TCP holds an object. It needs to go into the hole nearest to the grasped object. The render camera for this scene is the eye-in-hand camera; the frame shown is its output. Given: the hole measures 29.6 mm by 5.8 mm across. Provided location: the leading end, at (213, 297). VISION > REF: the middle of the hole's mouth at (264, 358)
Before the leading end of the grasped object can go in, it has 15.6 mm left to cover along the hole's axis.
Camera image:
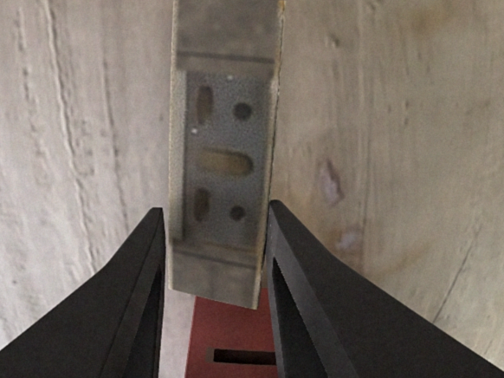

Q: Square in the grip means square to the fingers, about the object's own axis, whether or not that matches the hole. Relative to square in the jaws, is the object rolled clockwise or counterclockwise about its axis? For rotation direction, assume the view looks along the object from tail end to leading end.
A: clockwise
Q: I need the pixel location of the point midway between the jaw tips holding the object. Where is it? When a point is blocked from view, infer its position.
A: (214, 221)
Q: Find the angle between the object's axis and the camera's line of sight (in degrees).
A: 53°
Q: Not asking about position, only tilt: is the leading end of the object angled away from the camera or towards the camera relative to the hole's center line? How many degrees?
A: towards, 1°
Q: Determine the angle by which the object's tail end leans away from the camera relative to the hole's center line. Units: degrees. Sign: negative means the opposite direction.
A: 1
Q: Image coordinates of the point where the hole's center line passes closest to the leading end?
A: (271, 319)
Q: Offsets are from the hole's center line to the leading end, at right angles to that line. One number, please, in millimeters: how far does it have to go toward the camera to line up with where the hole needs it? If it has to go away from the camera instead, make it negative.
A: +7 mm
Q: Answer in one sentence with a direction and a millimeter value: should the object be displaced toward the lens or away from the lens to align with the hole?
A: It should be displaced 7 mm toward the lens.
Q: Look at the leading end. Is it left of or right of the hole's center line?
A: left
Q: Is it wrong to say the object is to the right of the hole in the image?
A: Yes
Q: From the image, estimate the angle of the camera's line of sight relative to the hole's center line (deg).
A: 45°
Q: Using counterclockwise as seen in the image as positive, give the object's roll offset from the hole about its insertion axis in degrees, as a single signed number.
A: -16
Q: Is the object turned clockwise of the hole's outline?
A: Yes.
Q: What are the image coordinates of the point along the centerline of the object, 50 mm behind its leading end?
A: (221, 129)
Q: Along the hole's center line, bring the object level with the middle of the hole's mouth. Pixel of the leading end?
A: (209, 335)
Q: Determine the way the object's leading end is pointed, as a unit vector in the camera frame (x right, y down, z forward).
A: [-0.05, 0.97, 0.26]
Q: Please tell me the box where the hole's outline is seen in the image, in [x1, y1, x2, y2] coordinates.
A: [213, 348, 314, 366]
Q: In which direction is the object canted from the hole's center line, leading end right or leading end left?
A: right
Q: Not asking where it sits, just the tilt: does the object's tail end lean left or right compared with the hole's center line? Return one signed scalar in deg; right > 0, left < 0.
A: -2
